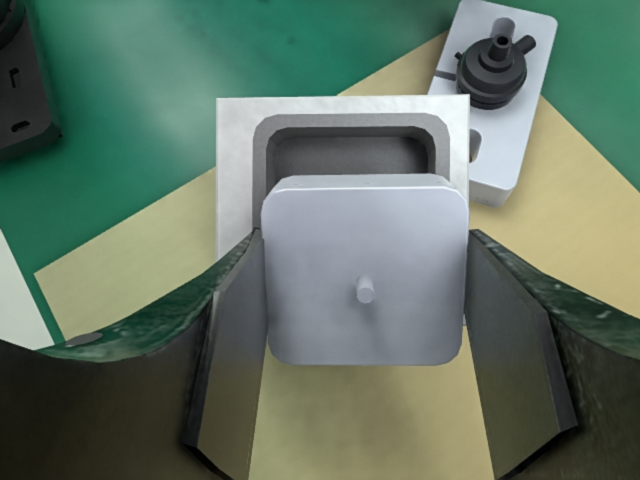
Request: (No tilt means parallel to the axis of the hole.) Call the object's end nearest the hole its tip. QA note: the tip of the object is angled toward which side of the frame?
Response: Left

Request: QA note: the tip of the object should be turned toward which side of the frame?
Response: Right

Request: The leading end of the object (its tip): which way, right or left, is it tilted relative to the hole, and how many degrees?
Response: Left, 2°

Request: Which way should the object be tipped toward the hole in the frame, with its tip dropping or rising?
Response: dropping

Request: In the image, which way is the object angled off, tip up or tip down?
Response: Tip up

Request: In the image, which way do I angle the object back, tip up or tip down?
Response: Tip down

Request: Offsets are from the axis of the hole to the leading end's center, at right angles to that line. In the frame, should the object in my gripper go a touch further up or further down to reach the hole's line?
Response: up

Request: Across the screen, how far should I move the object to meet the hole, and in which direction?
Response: 4 mm to the left

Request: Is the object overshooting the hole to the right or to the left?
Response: right
